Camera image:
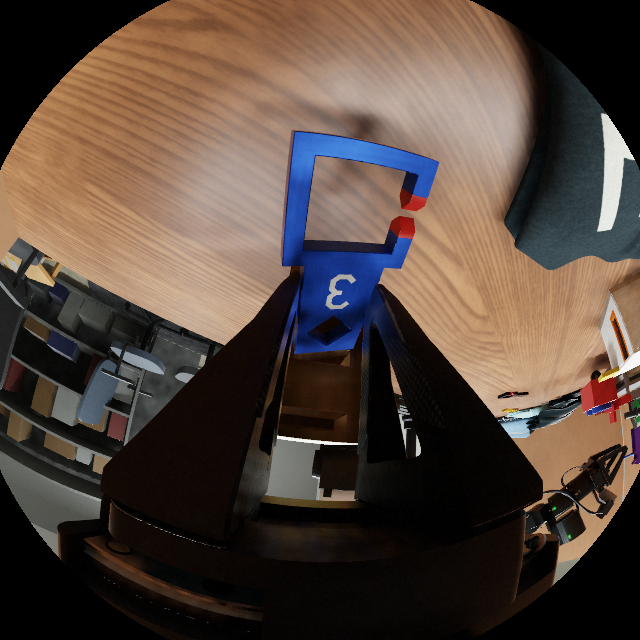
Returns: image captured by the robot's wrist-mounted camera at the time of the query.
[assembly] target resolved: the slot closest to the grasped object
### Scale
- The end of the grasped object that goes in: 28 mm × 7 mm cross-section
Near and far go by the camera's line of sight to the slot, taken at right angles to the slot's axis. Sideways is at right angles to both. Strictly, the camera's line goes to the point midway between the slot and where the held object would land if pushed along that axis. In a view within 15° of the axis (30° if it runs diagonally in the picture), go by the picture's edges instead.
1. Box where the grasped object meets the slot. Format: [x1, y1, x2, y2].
[220, 120, 560, 460]
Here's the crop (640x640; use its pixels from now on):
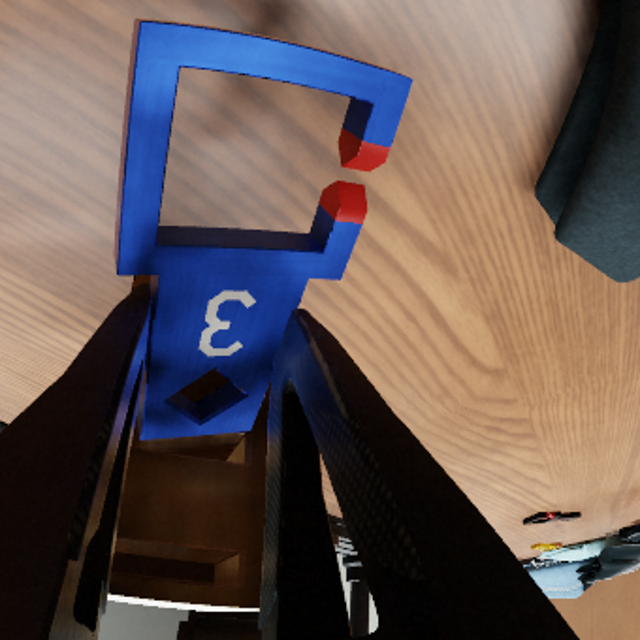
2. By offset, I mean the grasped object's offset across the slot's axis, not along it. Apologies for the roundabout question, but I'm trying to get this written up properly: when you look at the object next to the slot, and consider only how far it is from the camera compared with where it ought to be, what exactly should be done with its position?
Move it closer to the camera
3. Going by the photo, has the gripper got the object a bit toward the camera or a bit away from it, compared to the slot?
A bit away from the camera, 3.4 mm.
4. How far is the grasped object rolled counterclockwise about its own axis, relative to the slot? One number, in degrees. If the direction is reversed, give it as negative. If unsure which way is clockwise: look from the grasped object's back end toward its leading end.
+15
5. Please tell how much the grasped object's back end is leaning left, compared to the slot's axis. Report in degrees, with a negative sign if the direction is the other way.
+6
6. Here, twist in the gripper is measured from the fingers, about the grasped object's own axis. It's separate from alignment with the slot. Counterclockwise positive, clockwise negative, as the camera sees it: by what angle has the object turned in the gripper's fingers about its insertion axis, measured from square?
15°
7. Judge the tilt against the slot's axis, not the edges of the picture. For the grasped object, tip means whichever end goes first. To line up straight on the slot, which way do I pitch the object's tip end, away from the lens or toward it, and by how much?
Away from the lens, 13°
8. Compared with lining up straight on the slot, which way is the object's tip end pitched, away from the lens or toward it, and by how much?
Toward the lens, 13°
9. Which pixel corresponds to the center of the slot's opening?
[188, 440]
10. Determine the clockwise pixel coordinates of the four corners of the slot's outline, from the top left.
[132, 416], [245, 433], [244, 463], [127, 446]
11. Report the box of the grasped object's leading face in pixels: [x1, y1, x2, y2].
[136, 410, 251, 440]
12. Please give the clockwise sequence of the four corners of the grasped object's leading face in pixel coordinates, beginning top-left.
[136, 417], [243, 410], [251, 431], [140, 440]
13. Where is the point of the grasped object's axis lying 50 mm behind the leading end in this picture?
[237, 247]
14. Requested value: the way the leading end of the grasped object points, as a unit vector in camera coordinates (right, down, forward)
[-0.14, 0.69, 0.71]
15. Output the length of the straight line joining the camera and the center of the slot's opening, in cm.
11.4 cm
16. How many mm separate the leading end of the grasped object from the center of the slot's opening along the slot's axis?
2.5 mm
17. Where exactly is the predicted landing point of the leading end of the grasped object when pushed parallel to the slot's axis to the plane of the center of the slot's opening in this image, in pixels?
[192, 428]
